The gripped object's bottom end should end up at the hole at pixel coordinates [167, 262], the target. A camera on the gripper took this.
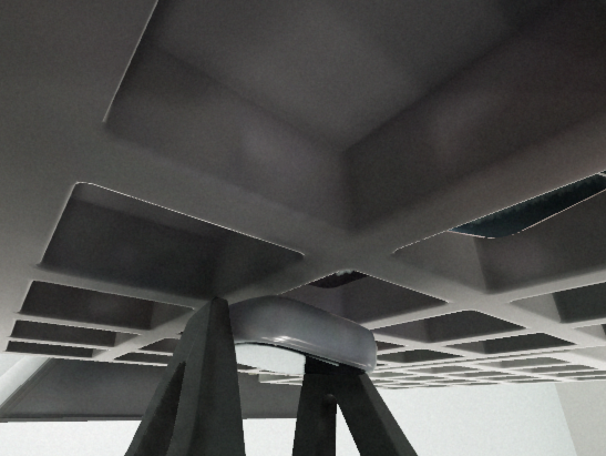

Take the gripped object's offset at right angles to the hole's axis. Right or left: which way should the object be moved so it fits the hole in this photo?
left
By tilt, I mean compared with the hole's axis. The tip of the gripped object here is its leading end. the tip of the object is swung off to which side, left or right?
right
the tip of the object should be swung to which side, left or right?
left
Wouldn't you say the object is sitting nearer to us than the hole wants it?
Yes
